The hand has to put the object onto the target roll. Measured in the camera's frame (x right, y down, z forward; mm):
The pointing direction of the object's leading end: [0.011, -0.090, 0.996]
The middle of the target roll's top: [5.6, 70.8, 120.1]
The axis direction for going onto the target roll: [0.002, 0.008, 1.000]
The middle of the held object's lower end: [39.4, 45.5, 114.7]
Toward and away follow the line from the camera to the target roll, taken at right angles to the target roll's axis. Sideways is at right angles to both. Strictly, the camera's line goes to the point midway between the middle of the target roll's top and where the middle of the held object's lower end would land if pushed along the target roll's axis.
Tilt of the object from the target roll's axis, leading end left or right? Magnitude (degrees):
Right, 3°

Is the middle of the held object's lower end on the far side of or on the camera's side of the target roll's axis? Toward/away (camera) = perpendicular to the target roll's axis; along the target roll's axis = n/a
Camera's side

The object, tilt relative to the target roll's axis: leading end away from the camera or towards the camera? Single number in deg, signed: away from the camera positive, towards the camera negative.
-5

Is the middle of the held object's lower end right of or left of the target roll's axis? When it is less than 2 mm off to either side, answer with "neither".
Right
